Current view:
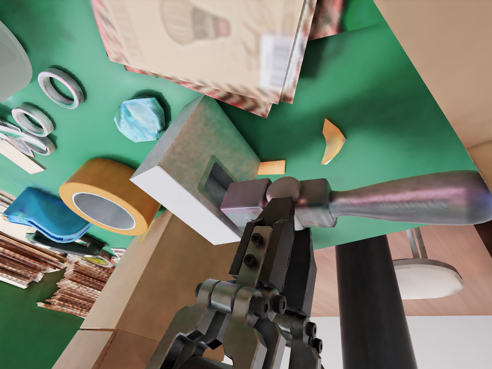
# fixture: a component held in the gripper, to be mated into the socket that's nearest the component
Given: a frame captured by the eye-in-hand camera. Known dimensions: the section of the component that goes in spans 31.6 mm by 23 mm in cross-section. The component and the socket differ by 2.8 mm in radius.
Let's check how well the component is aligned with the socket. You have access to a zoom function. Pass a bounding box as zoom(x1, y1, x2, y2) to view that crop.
zoom(190, 70, 450, 330)
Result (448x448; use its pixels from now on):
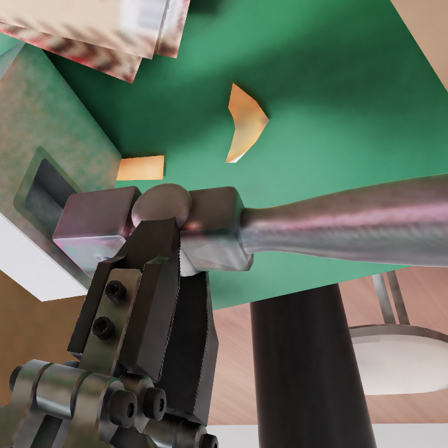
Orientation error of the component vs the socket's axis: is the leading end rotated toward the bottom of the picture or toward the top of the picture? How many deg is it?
Up, 9°
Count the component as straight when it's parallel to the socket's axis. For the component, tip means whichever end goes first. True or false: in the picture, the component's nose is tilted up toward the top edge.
True
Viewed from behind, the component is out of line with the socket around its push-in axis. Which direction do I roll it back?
Clockwise
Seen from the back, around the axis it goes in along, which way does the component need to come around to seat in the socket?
Clockwise
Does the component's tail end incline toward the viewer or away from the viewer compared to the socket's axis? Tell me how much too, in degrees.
Toward, 2°
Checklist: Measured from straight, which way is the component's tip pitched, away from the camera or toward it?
The tip is pitched 2° away from the camera.
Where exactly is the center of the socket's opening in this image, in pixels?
[61, 207]
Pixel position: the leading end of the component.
[79, 237]
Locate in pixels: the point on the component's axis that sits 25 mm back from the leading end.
[132, 234]
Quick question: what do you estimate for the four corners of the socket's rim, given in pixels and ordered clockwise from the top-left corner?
[43, 155], [92, 209], [78, 259], [22, 205]
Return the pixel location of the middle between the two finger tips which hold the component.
[184, 217]
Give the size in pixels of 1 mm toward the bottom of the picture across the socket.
2.3
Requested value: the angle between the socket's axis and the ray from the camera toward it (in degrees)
53°
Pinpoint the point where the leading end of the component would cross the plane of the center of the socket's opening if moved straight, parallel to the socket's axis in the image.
[69, 240]
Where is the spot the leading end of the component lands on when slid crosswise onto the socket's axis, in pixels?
[71, 204]
